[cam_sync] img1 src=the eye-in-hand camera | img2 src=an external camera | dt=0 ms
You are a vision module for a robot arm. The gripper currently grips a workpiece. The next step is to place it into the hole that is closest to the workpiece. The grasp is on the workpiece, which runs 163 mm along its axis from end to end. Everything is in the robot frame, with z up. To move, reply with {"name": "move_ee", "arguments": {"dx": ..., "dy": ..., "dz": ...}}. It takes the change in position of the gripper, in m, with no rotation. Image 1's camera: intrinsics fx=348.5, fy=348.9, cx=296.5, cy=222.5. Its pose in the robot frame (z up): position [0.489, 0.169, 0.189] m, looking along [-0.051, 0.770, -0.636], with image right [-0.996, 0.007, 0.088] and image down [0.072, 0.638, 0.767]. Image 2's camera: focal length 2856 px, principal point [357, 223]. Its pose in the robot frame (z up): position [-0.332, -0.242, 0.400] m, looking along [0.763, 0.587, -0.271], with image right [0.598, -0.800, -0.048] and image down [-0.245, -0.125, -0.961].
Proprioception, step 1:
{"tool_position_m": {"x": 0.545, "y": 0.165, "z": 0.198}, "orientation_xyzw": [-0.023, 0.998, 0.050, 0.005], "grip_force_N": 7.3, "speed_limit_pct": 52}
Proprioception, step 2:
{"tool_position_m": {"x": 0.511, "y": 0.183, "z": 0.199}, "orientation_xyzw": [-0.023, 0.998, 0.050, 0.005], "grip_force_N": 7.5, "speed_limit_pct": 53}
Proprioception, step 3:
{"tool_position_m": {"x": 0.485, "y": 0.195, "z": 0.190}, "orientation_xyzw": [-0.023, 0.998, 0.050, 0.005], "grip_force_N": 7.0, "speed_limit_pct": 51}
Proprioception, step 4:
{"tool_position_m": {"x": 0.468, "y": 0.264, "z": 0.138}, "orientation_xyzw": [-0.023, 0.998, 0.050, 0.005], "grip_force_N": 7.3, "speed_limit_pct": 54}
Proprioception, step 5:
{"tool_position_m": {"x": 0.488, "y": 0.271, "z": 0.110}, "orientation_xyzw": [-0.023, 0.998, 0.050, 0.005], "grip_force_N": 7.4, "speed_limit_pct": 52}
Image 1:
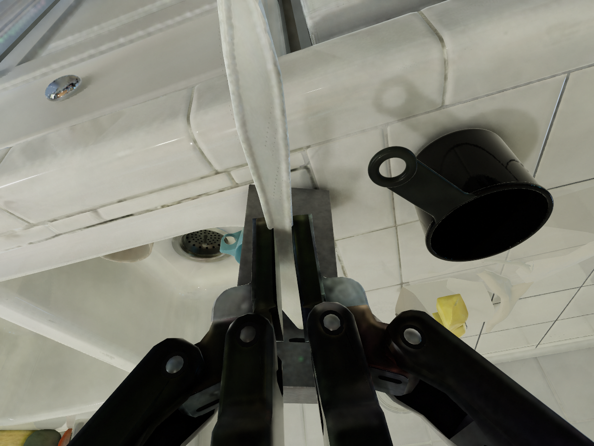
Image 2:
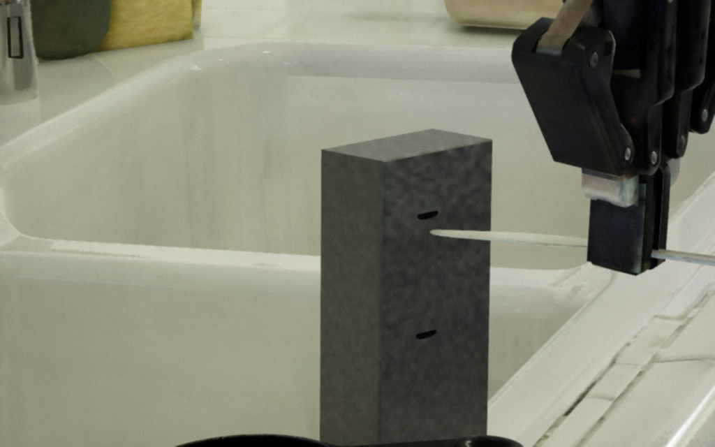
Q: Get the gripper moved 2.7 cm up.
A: {"name": "move_ee", "arguments": {"dx": 0.000, "dy": 0.000, "dz": 0.027}}

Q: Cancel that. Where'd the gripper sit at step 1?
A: {"x": 0.545, "y": 0.165, "z": 0.198}

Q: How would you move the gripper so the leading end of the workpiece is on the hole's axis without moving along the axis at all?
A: {"name": "move_ee", "arguments": {"dx": 0.002, "dy": 0.000, "dz": 0.005}}
